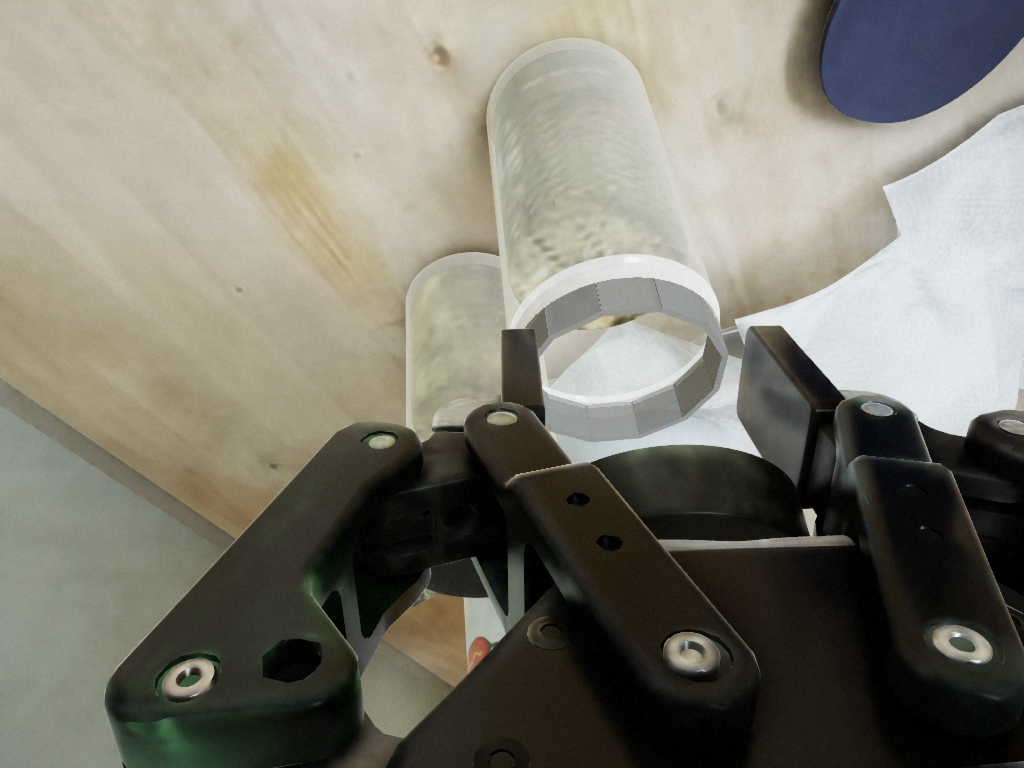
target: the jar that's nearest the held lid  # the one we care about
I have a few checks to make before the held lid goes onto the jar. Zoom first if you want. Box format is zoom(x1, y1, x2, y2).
zoom(490, 200, 980, 690)
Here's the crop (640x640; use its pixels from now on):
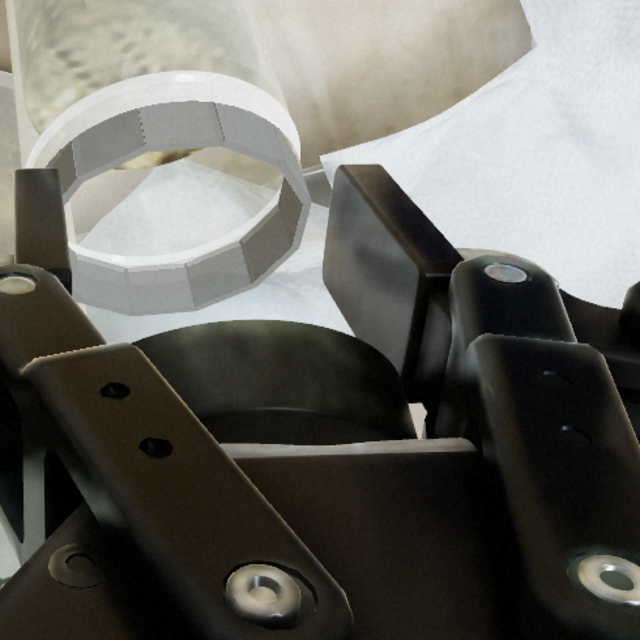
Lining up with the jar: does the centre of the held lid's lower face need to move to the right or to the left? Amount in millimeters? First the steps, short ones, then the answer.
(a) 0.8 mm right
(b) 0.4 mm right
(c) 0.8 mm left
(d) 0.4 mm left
Leading end at (221, 420), jar at (173, 237)
Gap along the axis ≈ 33.0 mm
Pushed straight on, it lands at (179, 243)
Its miss has a component of 5.0 px to the right
Scale that way ≈ 6.21 px/mm
Offset = 5.0 / 6.21 = 0.8 mm
Answer: c
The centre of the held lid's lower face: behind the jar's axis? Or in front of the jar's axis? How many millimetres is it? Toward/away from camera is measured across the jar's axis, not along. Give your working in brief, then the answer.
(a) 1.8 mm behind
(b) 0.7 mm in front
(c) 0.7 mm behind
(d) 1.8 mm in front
Leading end at (221, 420), jar at (173, 237)
Gap along the axis ≈ 33.0 mm
Pushed straight on, it lands at (179, 243)
Its miss has a component of 6.9 px away from the viewer
Scale that way ≈ 3.79 px/mm
Offset = 6.9 / 3.79 = 1.8 mm
Answer: a
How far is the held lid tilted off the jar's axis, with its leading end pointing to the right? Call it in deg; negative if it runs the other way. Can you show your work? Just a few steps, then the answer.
Leading end at (221, 420)
10 mm back along its center line: (232, 484)
If it were straight, that would be at (237, 484)
The difference has a component of 4.6 px to the left
At about 7.37 px/mm, that's 4.6 / 7.37 = 0.6 mm
Its tail end leans asin(0.6 / 10) = 3° that way, so its leading end points to the right
Answer: 3
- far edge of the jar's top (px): (191, 312)
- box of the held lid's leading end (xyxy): [46, 318, 402, 498]
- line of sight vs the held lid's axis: 61°
